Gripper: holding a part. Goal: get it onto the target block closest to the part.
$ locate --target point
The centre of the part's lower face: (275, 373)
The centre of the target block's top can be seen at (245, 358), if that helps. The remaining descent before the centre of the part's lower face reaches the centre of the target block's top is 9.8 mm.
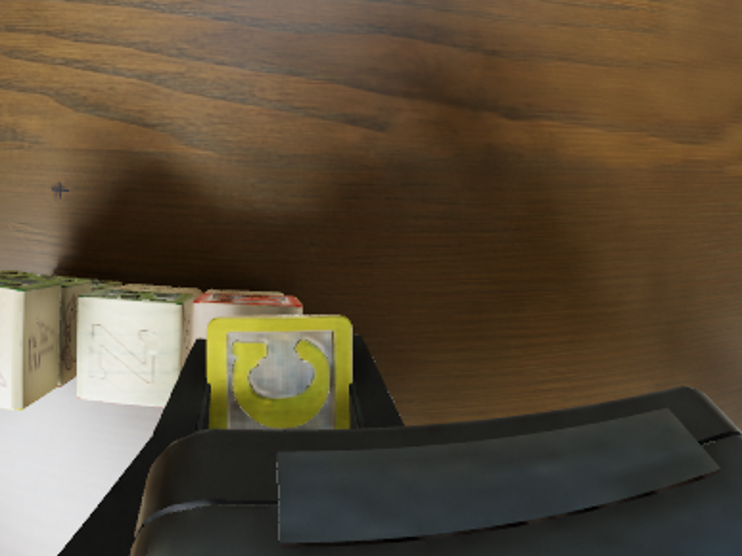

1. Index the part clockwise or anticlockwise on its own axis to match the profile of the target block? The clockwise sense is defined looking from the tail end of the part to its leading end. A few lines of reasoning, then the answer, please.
Across its leading end, its midline runs from (215, 373) to (333, 371)
Matched to the target block, that would run from (215, 370) to (333, 374)
So it's rolled about 3° anticlockwise
Answer: clockwise
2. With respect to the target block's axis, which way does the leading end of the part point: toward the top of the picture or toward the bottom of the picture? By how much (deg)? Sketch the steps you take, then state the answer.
Leading end at (275, 373)
20 mm back along its center line: (278, 382)
If it were straight, that would be at (277, 392)
The difference has a component of 9.5 px toward the top of the picture
At about 4.29 px/mm, that's 9.5 / 4.29 = 2.2 mm
Its tail end leans asin(2.2 / 20) = 6° that way, so its leading end points toward the bottom of the picture
Answer: down, 6°
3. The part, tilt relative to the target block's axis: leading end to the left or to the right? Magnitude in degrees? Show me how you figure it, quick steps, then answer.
Leading end at (275, 373)
20 mm back along its center line: (278, 382)
If it were straight, that would be at (277, 392)
The difference has a component of 0.9 px to the right
At about 4.56 px/mm, that's 0.9 / 4.56 = 0.2 mm
Its tail end leans asin(0.2 / 20) = 1° that way, so its leading end points to the left
Answer: left, 1°
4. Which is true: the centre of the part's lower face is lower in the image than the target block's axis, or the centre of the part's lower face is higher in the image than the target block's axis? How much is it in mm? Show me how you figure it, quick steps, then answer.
Leading end at (275, 373), target block at (245, 358)
Gap along the axis ≈ 9.8 mm
Pushed straight on, it lands at (274, 365)
Its miss has a component of 7.2 px toward the bottom of the picture
Scale that way ≈ 3.56 px/mm
Offset = 7.2 / 3.56 = 2.0 mm
Answer: lower, 2.0 mm
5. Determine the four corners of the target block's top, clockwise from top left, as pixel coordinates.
(193, 300), (301, 305), (297, 412), (190, 408)
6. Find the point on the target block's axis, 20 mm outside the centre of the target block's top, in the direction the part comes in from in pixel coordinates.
(243, 374)
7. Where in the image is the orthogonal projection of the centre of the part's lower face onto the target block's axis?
(244, 365)
